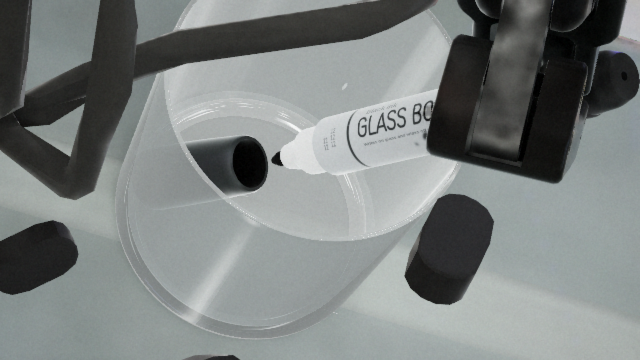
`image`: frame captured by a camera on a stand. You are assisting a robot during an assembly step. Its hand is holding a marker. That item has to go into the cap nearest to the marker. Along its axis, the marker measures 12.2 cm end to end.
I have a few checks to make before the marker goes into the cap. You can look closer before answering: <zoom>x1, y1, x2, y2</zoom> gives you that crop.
<zoom>190, 70, 350, 230</zoom>
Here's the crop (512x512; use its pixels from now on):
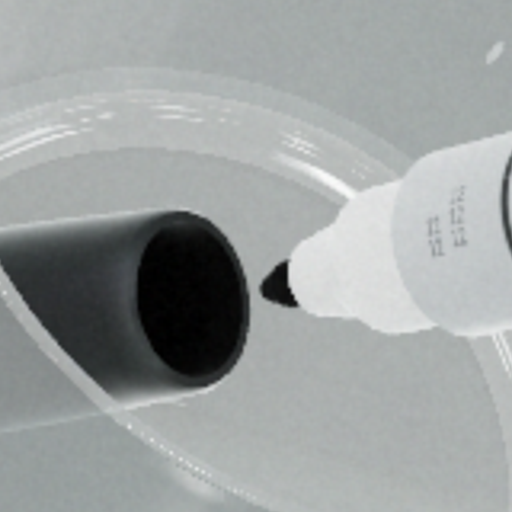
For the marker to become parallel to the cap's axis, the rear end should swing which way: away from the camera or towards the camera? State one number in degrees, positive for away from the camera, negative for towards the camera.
5
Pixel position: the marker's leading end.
[265, 290]
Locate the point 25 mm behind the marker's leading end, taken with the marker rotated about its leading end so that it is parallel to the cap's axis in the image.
[488, 254]
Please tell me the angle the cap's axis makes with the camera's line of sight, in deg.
48 degrees
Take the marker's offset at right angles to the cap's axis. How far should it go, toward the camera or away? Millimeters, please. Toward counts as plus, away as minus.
+2 mm
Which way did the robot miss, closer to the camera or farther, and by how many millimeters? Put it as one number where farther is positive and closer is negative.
+2 mm
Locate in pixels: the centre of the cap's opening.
[189, 299]
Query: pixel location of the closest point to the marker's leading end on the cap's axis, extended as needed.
[252, 289]
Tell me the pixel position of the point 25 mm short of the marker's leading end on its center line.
[467, 241]
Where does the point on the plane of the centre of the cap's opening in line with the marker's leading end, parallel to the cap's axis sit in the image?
[202, 300]
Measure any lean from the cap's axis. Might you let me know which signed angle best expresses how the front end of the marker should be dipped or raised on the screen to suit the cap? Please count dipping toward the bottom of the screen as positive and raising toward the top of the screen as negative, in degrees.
-3°
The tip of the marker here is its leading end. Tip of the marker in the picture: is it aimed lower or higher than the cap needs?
lower
